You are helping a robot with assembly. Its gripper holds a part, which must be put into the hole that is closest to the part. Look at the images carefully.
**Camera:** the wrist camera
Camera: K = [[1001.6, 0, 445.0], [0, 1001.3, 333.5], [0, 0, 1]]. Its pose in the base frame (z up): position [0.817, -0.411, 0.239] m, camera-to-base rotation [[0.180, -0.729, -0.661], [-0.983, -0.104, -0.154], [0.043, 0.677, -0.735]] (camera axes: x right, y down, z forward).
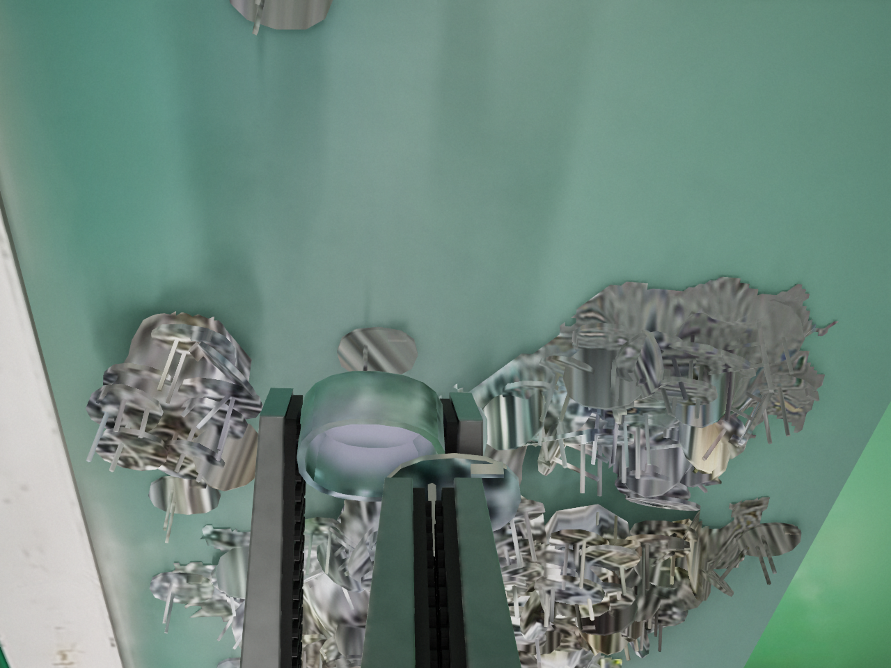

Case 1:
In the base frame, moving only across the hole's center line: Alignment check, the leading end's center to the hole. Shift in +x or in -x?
-x
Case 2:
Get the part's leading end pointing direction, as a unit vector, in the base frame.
[-0.09, -0.03, -1.00]
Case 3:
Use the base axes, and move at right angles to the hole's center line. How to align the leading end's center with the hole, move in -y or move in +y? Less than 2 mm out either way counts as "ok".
+y
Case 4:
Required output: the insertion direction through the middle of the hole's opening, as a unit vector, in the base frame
[0.00, 0.00, -1.00]
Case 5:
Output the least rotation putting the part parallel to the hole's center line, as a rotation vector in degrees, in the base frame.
[2, -5, 0]
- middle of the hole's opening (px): [371, 462]
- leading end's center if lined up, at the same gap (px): [370, 505]
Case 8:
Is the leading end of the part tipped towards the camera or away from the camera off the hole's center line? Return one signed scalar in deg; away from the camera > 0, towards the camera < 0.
5
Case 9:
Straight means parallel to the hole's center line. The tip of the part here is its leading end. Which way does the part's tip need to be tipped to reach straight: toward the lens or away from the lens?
Toward the lens, by 5°.
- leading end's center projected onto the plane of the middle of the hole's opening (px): [449, 451]
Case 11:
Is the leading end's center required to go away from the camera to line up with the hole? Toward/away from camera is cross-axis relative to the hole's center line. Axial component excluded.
yes
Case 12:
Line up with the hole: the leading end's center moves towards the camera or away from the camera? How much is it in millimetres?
2.5 mm away
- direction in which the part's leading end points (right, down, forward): [-0.03, -0.61, 0.79]
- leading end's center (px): [451, 494]
